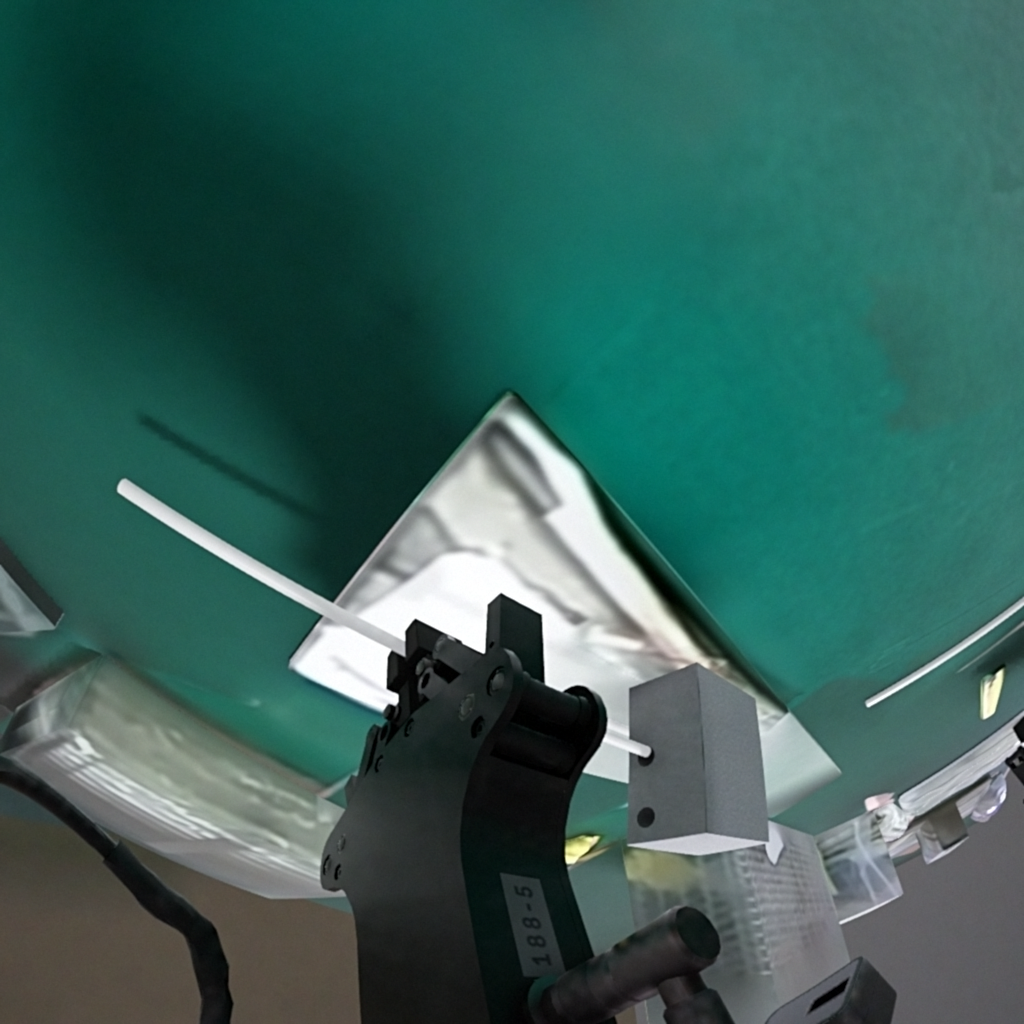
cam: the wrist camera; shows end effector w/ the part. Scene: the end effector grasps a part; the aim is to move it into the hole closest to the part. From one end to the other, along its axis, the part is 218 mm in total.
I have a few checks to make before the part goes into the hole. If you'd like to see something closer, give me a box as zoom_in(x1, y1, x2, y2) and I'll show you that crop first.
zoom_in(590, 690, 690, 790)
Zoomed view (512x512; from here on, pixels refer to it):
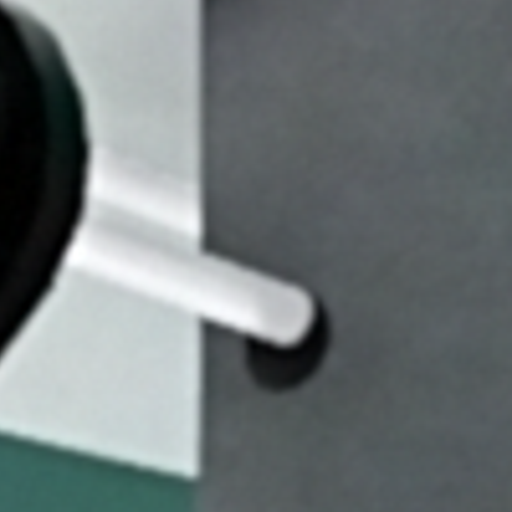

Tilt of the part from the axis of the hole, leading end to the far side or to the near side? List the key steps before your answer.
Leading end at (294, 317)
10 mm back along its center line: (214, 288)
If it were straight, that would be at (221, 290)
The difference has a component of 7.8 px to the far side
At about 9.17 px/mm, that's 7.8 / 9.17 = 0.9 mm
Its tail end leans asin(0.9 / 10) = 5° that way, so its leading end points to the near side
Answer: near side

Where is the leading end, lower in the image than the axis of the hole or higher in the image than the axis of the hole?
higher

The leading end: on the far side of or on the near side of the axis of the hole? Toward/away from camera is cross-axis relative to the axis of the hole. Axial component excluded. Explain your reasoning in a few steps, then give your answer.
Leading end at (294, 317), hole at (287, 341)
Gap along the axis ≈ 3.2 mm
Pushed straight in, it lands at (317, 326)
Its miss has a component of 21.6 px to the near side
Scale that way ≈ 9.02 px/mm
Offset = 21.6 / 9.02 = 2.4 mm
Answer: near side
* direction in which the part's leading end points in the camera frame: [0.79, 0.50, 0.35]
